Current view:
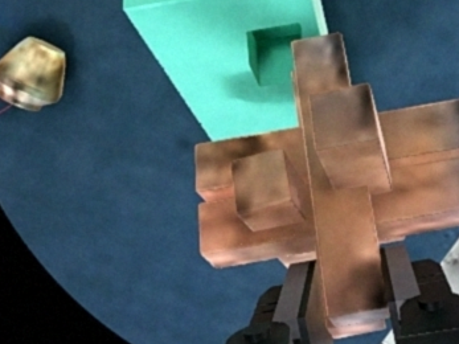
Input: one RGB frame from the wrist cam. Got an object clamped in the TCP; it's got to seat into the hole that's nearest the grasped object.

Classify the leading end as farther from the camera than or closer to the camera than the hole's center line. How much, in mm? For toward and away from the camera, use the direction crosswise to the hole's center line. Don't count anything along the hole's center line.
Farther, 5.3 mm
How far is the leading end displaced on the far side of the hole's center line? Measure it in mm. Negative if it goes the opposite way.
5.3
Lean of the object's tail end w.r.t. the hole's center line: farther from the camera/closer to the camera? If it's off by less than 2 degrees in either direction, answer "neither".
neither
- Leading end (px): (318, 63)
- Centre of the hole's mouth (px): (278, 57)
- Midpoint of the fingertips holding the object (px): (355, 302)
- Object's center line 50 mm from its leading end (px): (342, 231)
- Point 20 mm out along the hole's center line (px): (284, 121)
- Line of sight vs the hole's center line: 57 degrees
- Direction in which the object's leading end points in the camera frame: [-0.14, -0.87, 0.48]
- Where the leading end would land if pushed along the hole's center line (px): (318, 62)
